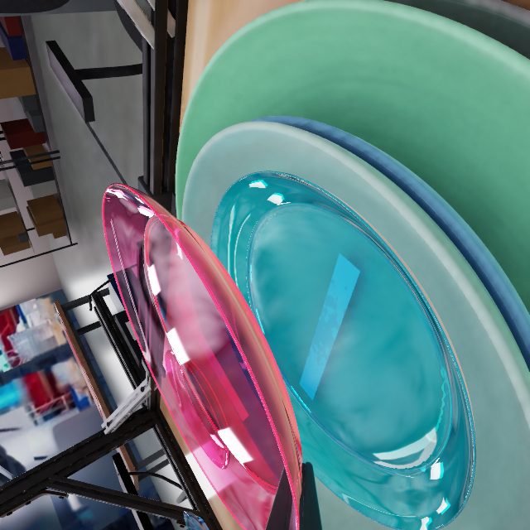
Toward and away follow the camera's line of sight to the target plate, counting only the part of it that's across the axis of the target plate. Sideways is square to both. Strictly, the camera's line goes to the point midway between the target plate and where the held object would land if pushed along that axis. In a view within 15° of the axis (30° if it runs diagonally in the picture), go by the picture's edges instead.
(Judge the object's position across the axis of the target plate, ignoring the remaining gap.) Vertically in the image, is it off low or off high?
High
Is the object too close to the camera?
No.
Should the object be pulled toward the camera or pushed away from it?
pulled
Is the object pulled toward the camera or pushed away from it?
pushed
